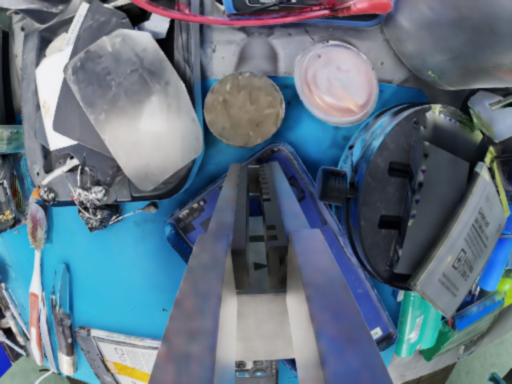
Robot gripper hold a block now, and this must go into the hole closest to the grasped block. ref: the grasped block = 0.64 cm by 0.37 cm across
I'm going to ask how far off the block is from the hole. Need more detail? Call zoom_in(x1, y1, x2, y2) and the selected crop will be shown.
zoom_in(200, 150, 320, 270)
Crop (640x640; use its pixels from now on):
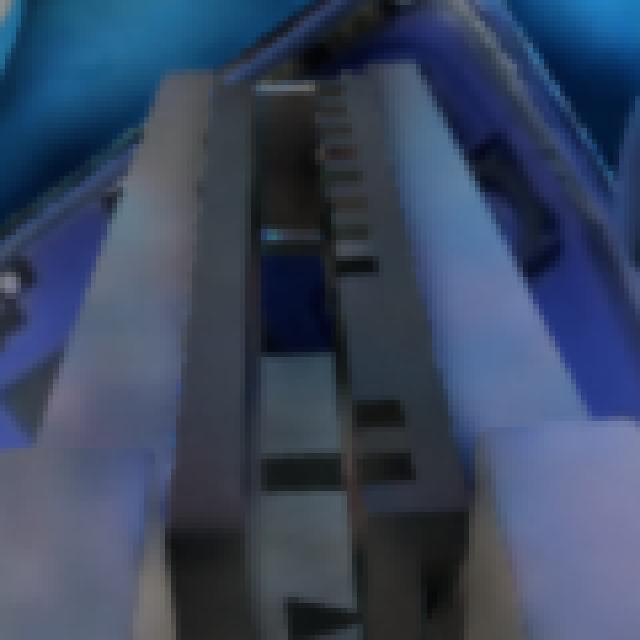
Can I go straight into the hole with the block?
Not yet. Twist the block 6 degrees clockwise, as seen from its tail end. Then guide it straight in.
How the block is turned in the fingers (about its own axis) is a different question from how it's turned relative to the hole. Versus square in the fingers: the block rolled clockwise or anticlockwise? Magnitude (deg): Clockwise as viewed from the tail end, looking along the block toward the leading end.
Unclear from this view: somewhere between 13 degrees clockwise and 17 degrees anticlockwise. A closer look or another angle would help.
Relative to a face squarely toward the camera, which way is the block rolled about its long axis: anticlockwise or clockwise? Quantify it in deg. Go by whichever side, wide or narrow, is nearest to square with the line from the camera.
Hard to tell from this view: somewhere between 16 degrees clockwise and 14 degrees anticlockwise. A closer look or another angle would help.
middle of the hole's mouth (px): [308, 472]
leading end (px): [298, 253]
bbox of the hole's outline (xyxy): [240, 452, 379, 493]
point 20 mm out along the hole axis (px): [299, 219]
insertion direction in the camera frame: [0.04, 0.98, 0.19]
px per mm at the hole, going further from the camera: 4.7
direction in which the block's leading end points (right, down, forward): [0.04, 0.98, 0.18]
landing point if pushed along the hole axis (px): [306, 468]
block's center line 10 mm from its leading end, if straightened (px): [293, 120]
